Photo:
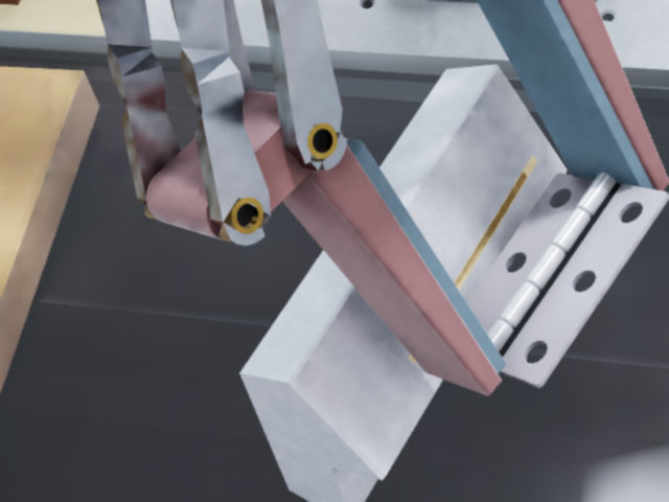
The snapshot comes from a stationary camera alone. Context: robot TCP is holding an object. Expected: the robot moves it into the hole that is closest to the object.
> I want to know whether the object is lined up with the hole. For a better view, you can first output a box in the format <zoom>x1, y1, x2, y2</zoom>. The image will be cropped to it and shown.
<zoom>360, 70, 650, 360</zoom>
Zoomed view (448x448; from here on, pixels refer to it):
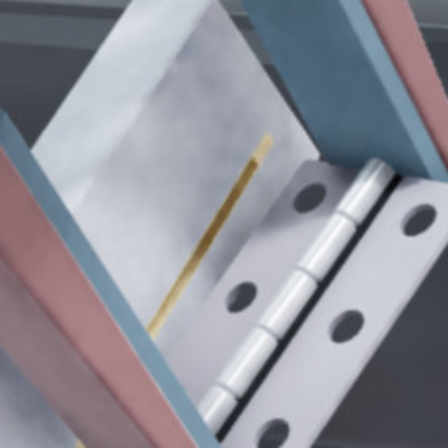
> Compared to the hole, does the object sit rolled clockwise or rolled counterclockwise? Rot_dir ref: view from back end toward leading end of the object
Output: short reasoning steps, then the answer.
Across its leading end, its midline runs from [118, 429] to [307, 160]
Matched to the hole, that would run from [111, 421] to [313, 168]
So it's rolled about 4° counterclockwise
Final answer: counterclockwise
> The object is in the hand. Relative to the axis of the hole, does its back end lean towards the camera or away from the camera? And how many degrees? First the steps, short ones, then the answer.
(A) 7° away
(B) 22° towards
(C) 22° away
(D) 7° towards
Leading end at [214, 292]
30 mm back along its center line: [364, 333]
If it were straight, that would be at [387, 303]
The difference has a component of 18.0 px towards the camera
At about 4.61 px/mm, that's 18.0 / 4.61 = 3.9 mm
Its back end leans asin(3.9 / 30) = 7° that way, so its leading end points away from the camera
Final answer: D
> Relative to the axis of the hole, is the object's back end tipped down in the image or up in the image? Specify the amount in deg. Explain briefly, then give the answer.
Leading end at [214, 292]
30 mm back along its center line: [364, 333]
If it were straight, that would be at [387, 303]
The difference has a component of 31.6 px down in the image
At about 7.63 px/mm, that's 31.6 / 7.63 = 4.1 mm
Its back end leans asin(4.1 / 30) = 8° that way, so its leading end points up in the image
Final answer: 8° down
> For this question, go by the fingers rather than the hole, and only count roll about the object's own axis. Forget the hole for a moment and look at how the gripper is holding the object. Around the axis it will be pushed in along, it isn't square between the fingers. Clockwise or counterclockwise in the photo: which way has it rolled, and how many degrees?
counterclockwise, 9 degrees
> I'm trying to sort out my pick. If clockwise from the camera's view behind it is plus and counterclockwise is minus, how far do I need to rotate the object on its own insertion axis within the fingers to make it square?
9°
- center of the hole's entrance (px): [179, 285]
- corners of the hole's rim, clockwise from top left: [252, 156], [258, 165], [100, 424], [93, 416]
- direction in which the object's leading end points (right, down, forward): [-0.54, -0.17, 0.82]
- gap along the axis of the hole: 6.5 mm
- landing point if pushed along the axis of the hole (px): [181, 289]
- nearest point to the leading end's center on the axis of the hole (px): [213, 288]
